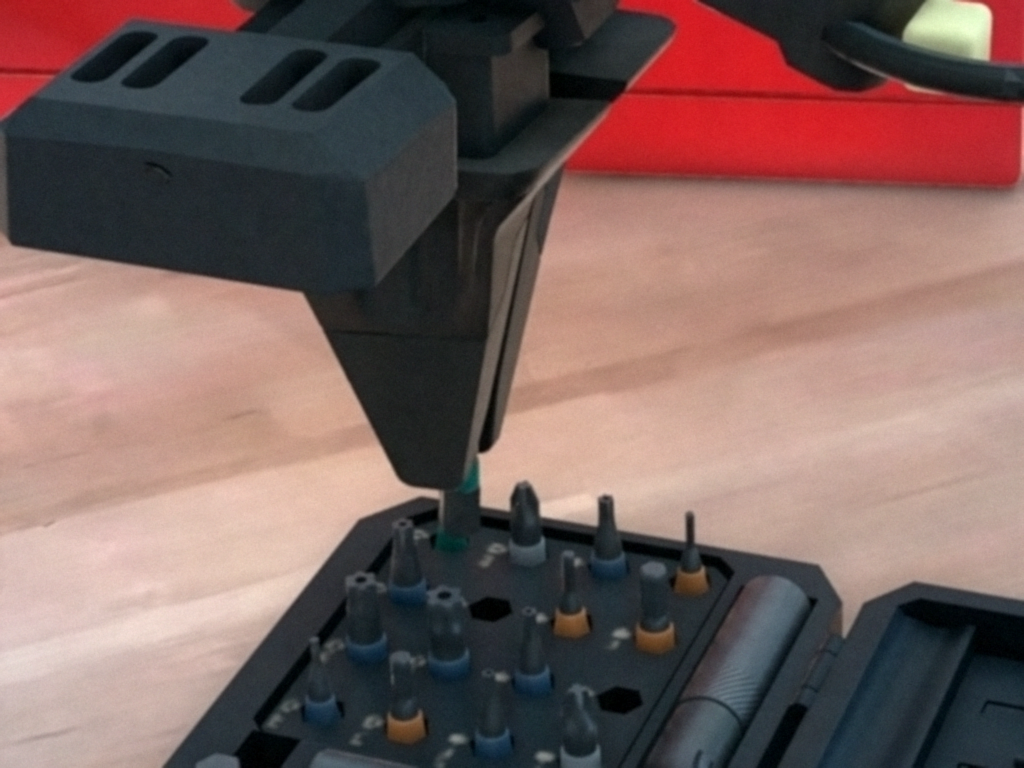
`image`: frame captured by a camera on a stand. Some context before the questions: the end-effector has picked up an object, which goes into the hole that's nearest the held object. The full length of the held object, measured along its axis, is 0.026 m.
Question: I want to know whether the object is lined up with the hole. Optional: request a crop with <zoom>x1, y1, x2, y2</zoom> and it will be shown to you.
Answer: <zoom>350, 440, 580, 670</zoom>
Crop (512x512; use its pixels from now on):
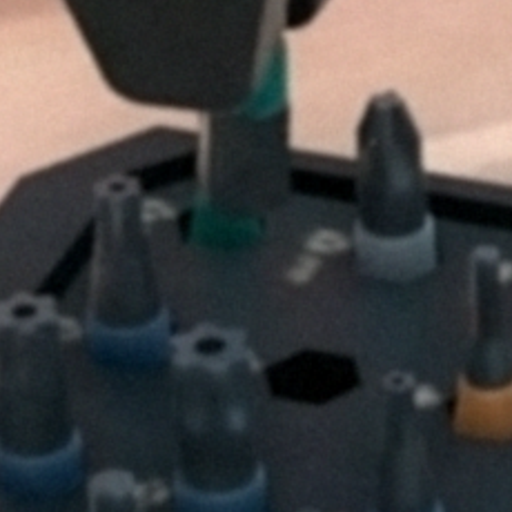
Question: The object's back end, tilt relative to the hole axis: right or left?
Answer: Right
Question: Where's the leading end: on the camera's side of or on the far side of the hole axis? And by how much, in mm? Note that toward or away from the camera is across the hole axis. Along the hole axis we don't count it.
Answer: Far side, 4.8 mm
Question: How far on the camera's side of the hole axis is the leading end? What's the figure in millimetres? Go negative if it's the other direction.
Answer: -4.8
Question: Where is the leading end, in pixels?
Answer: (245, 199)
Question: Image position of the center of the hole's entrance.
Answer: (313, 377)
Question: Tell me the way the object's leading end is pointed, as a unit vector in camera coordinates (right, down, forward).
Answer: [-0.02, 0.86, 0.51]
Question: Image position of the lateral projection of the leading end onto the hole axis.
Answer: (303, 230)
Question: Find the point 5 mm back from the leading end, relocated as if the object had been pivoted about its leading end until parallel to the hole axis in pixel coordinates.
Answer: (241, 144)
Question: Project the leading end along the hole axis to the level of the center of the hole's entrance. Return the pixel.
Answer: (255, 345)
